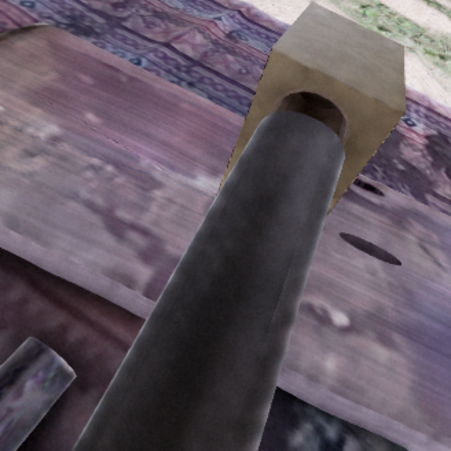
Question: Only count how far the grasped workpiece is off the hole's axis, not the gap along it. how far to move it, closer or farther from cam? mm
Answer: farther, 10.6 mm
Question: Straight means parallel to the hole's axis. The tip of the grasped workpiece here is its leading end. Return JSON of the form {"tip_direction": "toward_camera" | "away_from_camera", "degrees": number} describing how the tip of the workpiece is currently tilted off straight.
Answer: {"tip_direction": "toward_camera", "degrees": 12}
